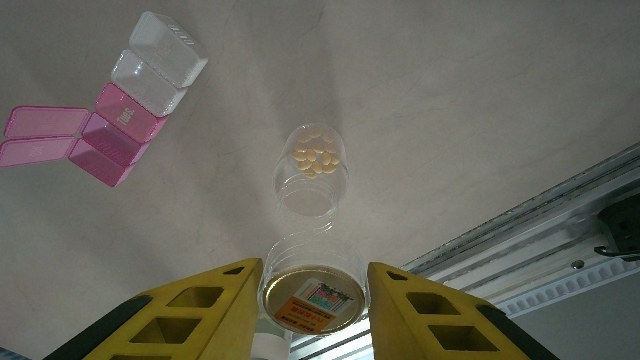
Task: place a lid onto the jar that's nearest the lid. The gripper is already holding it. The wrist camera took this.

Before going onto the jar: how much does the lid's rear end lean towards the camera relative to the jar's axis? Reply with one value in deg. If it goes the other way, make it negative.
2
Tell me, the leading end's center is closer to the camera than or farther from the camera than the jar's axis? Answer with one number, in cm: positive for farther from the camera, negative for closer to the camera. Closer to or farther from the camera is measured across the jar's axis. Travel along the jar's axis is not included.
-0.2
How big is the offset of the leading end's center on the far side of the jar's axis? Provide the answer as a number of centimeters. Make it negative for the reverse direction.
-0.2
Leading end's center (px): (315, 269)
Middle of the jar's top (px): (306, 214)
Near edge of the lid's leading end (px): (320, 230)
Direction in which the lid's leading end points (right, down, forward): [0.03, -0.45, 0.89]
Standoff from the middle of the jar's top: 3.8 cm
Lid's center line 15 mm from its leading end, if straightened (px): (313, 305)
